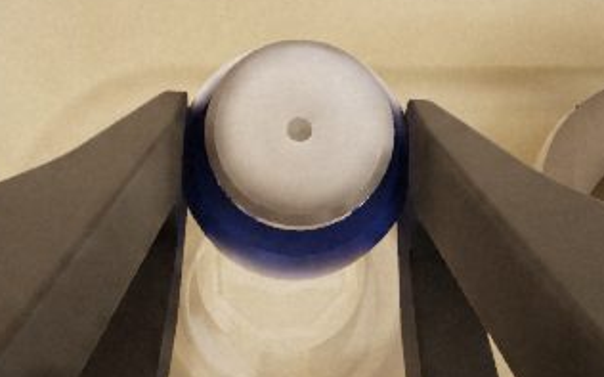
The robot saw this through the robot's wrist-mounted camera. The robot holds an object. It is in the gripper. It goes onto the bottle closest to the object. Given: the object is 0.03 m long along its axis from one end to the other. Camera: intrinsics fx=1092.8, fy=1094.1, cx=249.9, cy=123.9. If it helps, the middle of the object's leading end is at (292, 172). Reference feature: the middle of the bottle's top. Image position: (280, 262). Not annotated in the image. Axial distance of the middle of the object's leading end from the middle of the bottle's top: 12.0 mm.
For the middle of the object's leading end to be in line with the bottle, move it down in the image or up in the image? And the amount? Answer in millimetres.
10 mm down
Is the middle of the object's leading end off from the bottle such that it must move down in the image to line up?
Yes
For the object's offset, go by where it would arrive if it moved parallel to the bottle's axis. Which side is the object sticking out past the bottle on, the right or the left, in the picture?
right
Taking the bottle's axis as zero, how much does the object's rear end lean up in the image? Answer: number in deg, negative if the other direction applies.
0
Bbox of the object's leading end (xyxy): [186, 69, 399, 280]
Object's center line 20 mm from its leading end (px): (296, 146)
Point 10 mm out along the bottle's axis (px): (280, 257)
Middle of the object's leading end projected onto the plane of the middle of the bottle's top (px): (291, 185)
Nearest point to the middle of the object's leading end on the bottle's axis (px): (280, 256)
